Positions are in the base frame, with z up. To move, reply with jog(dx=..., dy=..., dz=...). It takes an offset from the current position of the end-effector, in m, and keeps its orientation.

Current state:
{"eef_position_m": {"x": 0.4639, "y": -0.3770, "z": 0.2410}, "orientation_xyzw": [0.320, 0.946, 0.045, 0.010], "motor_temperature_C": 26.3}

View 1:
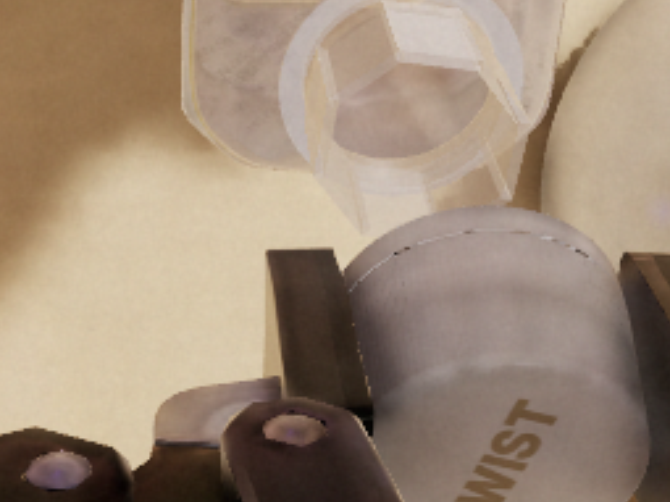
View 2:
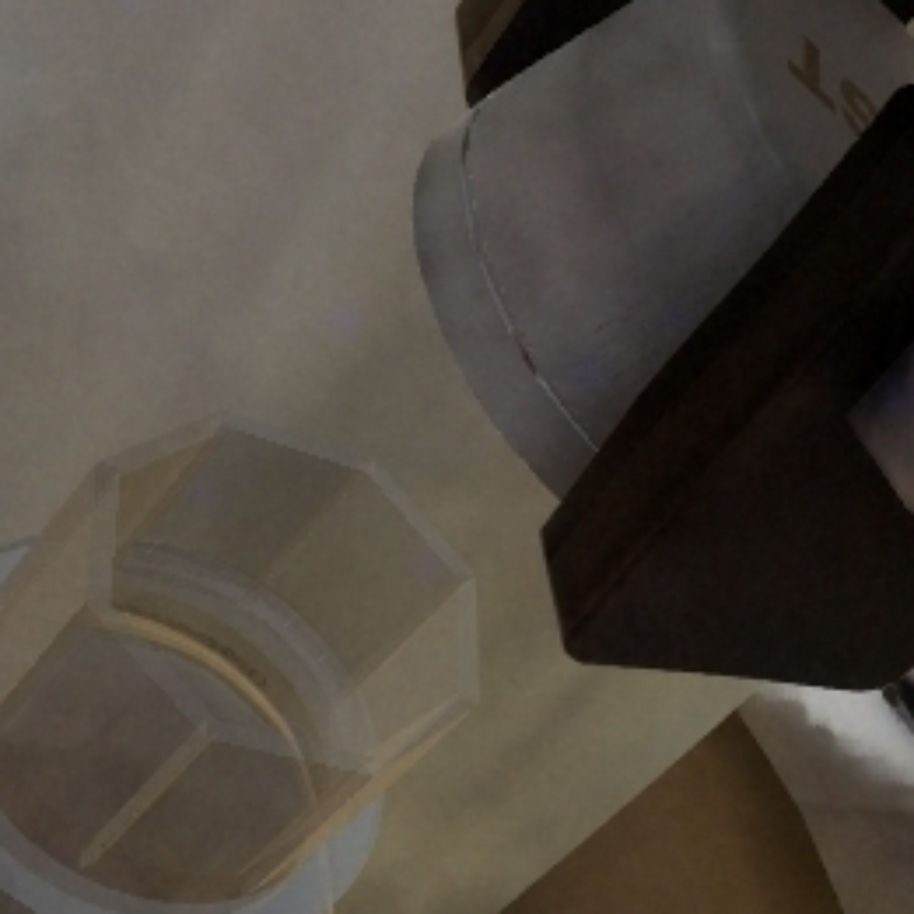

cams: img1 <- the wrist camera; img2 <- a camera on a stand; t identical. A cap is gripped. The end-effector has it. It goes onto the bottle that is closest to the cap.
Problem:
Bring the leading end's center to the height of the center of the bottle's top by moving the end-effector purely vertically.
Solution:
jog(dx=0.0000, dy=0.0000, dz=-0.0266)
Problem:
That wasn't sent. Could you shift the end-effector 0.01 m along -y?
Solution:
jog(dx=0.0000, dy=-0.0100, dz=0.0000)
